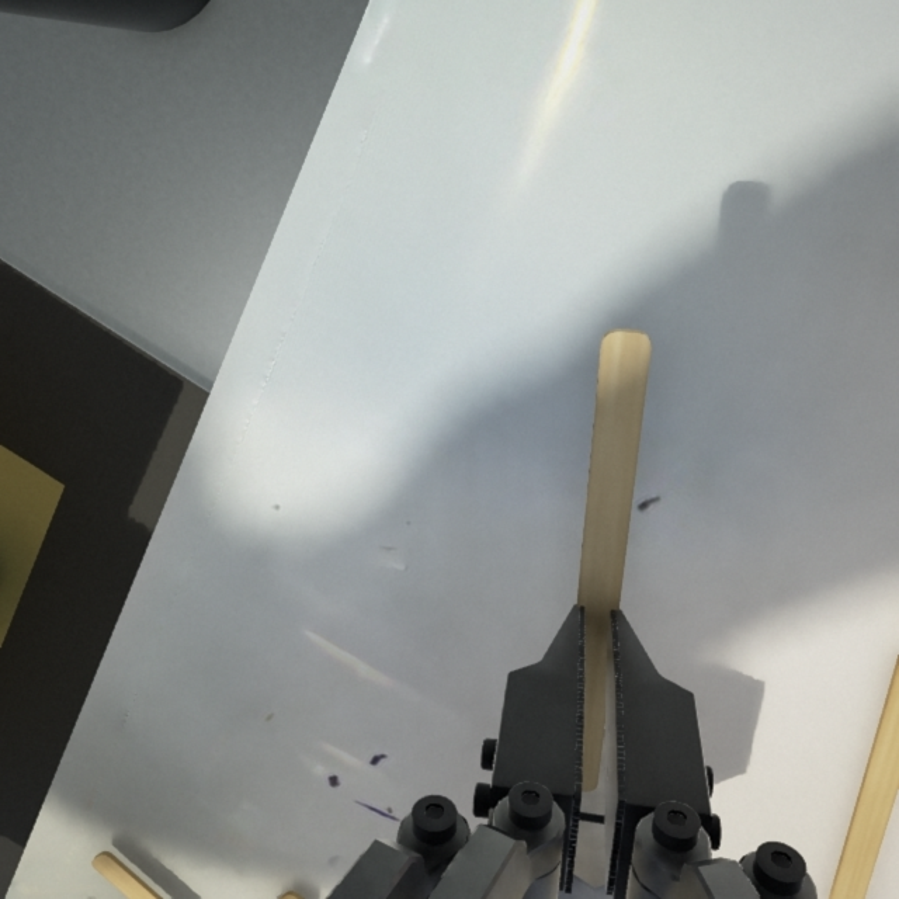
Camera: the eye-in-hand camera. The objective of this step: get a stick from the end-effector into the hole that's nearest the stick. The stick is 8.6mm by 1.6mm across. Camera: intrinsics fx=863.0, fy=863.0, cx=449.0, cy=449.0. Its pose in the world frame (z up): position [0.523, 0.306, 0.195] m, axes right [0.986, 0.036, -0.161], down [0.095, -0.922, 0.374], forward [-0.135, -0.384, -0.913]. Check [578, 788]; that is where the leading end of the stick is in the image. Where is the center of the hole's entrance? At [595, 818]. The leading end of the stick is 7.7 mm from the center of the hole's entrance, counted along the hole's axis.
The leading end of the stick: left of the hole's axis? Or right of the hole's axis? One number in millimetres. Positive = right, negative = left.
-5

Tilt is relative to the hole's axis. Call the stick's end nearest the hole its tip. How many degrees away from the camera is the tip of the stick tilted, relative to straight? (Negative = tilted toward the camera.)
5.2°

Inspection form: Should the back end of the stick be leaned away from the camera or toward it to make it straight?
The back end should be leaned 5.2° away from the camera.
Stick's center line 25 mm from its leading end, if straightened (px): [588, 701]
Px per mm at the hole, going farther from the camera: 3.2
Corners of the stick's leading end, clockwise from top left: [561, 783], [595, 787], [595, 793], [560, 788]

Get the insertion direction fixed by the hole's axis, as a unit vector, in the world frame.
[0.00, -1.00, 0.00]
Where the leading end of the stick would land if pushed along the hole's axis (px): [575, 813]

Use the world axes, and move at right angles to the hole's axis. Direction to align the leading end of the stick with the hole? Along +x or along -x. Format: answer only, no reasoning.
+x

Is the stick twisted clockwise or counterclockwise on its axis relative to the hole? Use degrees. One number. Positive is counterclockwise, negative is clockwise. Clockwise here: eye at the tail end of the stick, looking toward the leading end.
1.5
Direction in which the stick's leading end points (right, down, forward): [-0.01, 0.89, 0.46]

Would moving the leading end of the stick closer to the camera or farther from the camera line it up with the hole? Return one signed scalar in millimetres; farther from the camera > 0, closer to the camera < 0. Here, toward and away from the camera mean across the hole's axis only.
0
